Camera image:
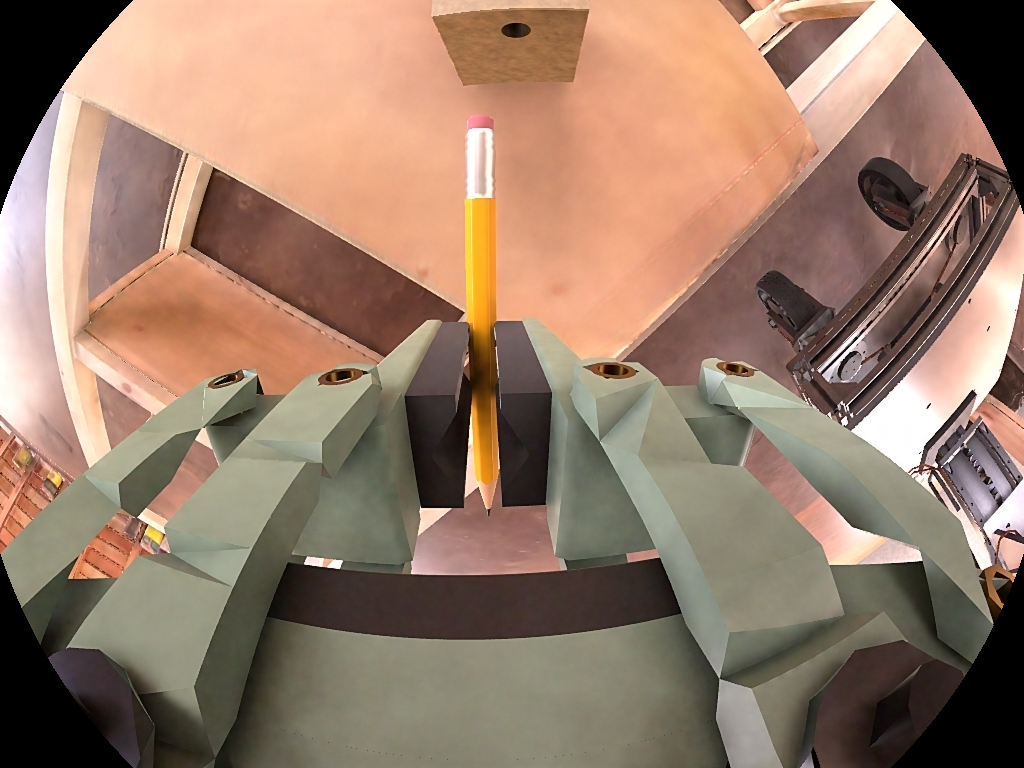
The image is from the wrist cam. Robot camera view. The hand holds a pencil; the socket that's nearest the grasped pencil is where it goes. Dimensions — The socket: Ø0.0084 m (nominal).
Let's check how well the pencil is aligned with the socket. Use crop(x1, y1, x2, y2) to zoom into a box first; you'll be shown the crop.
crop(340, 0, 600, 260)
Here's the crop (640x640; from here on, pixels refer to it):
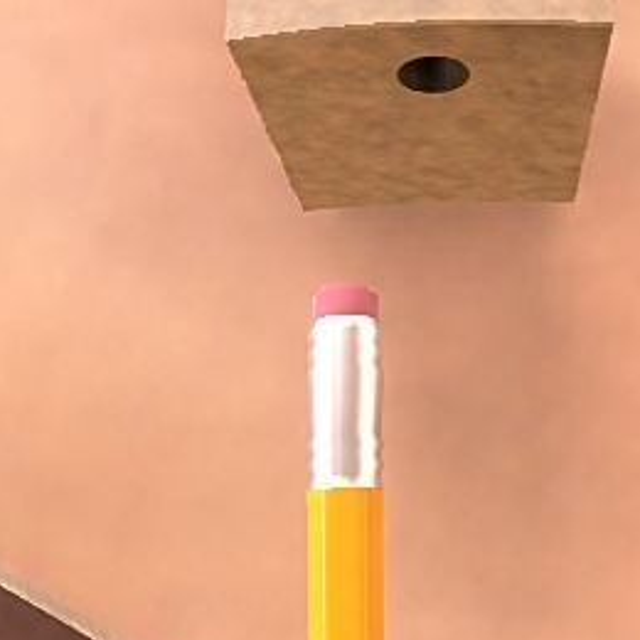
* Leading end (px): [346, 288]
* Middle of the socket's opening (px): [433, 75]
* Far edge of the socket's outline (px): [432, 93]
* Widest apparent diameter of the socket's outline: 73 px
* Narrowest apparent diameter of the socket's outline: 37 px
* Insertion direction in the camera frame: [-0.02, -0.95, -0.31]
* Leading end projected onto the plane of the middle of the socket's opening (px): [346, 49]

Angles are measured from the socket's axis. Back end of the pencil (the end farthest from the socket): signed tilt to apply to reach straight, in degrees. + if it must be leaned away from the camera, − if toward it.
-6°

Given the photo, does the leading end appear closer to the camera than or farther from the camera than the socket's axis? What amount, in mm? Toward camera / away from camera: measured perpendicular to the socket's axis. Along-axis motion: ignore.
6.0 mm closer

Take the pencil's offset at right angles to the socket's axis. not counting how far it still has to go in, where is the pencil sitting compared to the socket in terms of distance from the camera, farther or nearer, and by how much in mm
nearer, 6.0 mm

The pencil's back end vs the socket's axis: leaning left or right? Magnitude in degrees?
1 degree left

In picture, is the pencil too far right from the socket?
No

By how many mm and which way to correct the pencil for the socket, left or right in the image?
9.7 mm right
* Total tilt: 6 degrees
